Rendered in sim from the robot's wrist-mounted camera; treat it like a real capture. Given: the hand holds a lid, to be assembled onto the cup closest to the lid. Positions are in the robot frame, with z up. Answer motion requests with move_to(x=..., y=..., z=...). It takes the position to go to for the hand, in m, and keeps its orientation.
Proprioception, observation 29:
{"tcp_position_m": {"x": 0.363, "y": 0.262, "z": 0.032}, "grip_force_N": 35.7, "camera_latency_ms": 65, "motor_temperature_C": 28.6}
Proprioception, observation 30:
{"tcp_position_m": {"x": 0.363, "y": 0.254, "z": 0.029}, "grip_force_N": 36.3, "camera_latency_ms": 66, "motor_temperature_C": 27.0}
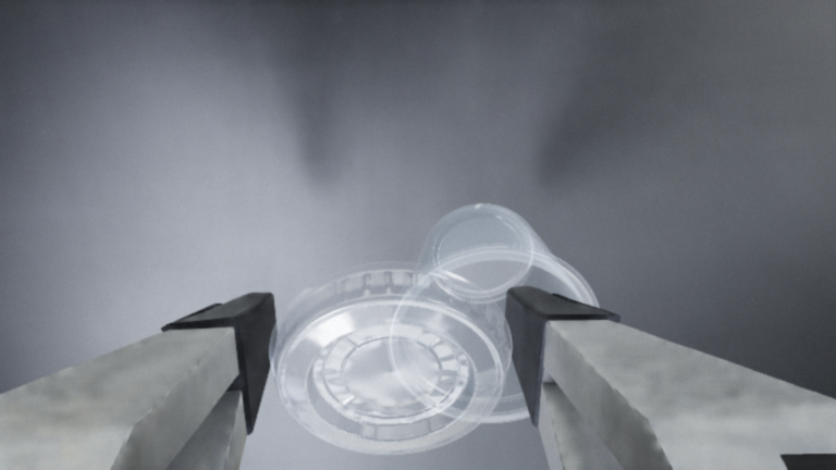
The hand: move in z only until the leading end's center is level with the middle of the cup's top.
move_to(x=0.363, y=0.254, z=0.025)
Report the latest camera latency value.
66 ms
